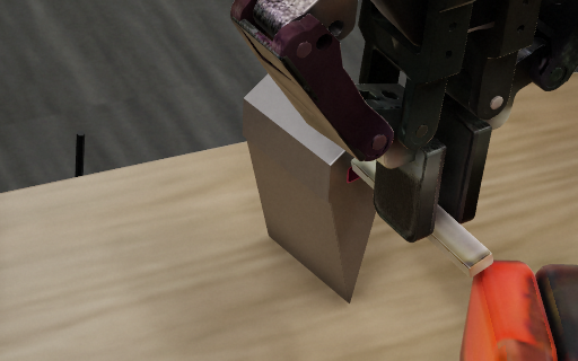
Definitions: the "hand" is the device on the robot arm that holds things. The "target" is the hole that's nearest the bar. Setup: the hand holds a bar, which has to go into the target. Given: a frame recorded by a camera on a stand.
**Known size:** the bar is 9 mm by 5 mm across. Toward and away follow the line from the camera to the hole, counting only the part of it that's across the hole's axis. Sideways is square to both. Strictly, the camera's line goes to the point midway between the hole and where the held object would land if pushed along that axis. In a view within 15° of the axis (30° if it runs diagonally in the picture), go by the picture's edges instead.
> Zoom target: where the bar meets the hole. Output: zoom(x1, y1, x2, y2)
zoom(290, 100, 410, 220)
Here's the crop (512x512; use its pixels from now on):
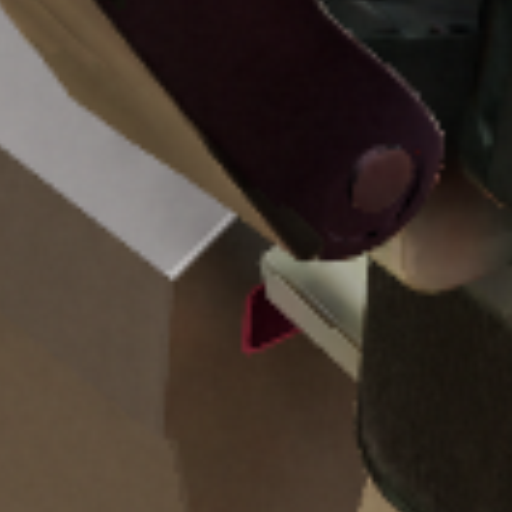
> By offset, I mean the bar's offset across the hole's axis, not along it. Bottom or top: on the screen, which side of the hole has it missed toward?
top
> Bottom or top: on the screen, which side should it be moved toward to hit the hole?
bottom
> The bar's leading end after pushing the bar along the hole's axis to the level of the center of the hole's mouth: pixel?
(305, 243)
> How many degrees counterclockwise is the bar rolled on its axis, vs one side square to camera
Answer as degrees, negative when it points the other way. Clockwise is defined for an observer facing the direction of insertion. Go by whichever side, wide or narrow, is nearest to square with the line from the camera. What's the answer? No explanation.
-24
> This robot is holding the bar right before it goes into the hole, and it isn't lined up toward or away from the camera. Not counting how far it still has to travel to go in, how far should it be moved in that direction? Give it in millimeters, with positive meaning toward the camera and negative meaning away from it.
-3.6 mm
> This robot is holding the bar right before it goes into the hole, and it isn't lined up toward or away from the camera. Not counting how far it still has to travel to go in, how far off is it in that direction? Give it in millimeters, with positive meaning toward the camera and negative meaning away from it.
+3.6 mm
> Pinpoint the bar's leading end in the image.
(309, 246)
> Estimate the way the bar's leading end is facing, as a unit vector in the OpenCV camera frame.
[-0.56, -0.54, 0.63]
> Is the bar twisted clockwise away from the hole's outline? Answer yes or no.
No
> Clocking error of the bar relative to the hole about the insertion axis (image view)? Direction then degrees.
CCW 16 deg
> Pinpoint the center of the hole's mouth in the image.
(300, 298)
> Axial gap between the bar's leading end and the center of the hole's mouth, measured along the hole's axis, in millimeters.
0.4 mm
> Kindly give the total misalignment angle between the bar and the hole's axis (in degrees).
4 degrees
